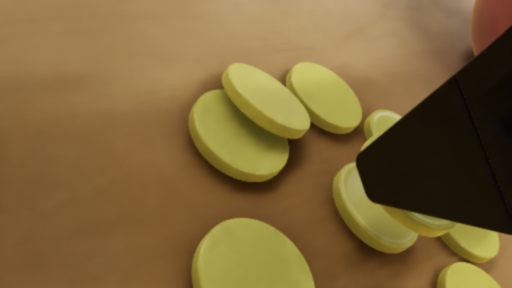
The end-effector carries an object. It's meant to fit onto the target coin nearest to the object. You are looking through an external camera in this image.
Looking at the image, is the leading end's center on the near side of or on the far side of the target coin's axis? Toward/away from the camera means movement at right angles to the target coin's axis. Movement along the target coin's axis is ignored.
Near side
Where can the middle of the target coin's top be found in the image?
(380, 202)
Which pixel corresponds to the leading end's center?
(405, 185)
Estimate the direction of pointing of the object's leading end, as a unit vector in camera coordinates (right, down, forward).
[-0.49, 0.60, 0.63]
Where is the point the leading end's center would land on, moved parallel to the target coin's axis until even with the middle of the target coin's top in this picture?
(362, 219)
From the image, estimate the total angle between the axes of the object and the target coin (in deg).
0°
